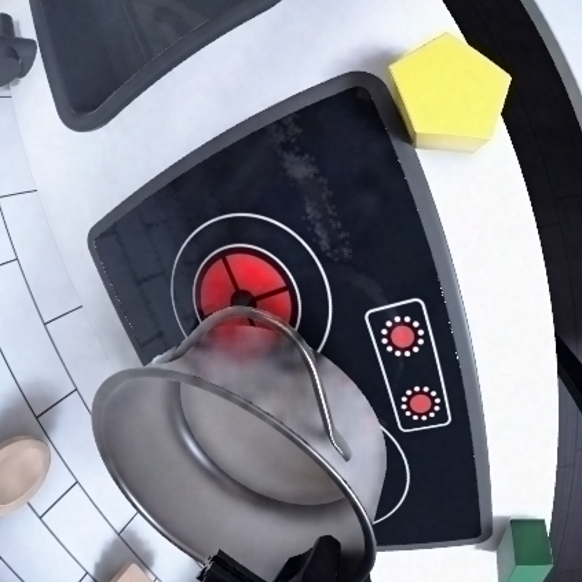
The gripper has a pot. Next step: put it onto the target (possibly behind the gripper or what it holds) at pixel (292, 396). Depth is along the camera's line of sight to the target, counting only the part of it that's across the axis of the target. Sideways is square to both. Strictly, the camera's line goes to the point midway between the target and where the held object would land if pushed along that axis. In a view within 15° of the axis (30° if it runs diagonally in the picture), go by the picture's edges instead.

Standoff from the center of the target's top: 33.7 mm
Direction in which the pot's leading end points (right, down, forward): [0.38, -0.49, 0.78]
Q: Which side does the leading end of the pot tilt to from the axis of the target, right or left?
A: Right
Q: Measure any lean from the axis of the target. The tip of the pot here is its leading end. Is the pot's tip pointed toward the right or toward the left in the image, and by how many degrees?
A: Toward the right, 2°
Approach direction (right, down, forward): [0.32, -0.45, 0.83]
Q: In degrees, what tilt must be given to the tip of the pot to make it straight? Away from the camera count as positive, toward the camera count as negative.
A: +5°
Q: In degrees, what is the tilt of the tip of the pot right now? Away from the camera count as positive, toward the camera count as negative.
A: -5°
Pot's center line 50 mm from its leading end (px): (213, 509)
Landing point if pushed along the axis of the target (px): (293, 393)
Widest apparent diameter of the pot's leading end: 209 px
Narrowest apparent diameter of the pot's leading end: 145 px
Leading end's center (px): (270, 429)
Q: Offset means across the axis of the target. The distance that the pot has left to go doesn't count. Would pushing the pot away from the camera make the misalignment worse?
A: No
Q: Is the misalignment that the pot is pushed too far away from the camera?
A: No
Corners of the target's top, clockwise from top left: (92, 240), (364, 82), (481, 537), (257, 544)
